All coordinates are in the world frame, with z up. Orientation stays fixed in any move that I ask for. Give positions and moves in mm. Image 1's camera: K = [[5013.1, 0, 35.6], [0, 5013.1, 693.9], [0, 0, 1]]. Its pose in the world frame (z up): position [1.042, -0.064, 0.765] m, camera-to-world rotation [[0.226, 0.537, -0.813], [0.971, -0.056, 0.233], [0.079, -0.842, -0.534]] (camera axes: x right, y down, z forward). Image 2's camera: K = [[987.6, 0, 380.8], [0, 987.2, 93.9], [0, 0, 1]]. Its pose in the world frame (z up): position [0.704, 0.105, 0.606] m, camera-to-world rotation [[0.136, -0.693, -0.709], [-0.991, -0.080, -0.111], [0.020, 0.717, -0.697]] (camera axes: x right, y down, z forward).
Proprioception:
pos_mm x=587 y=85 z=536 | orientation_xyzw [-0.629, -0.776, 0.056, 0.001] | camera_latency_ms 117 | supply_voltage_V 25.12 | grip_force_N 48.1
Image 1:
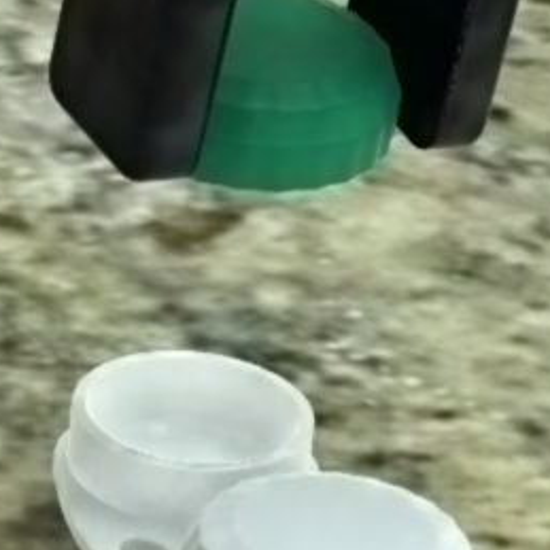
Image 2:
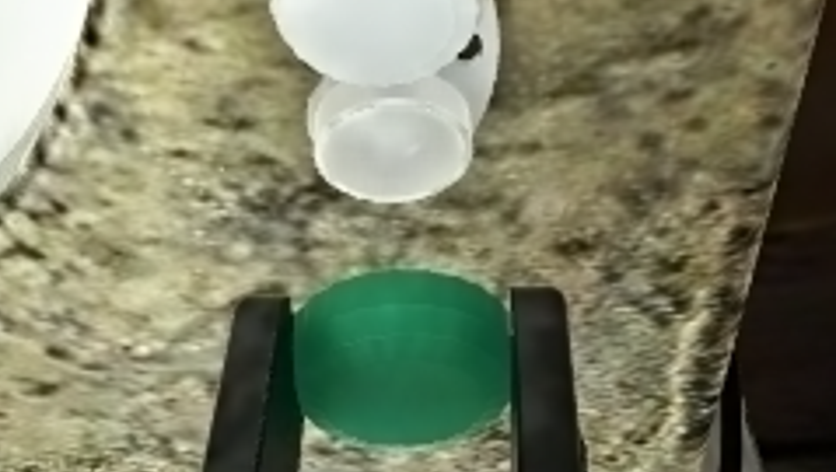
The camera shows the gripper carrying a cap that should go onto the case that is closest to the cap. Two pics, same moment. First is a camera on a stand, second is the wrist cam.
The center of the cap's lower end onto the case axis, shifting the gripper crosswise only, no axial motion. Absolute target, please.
x=582 y=84 z=536
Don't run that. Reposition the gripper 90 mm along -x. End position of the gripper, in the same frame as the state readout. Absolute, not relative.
x=497 y=85 z=536
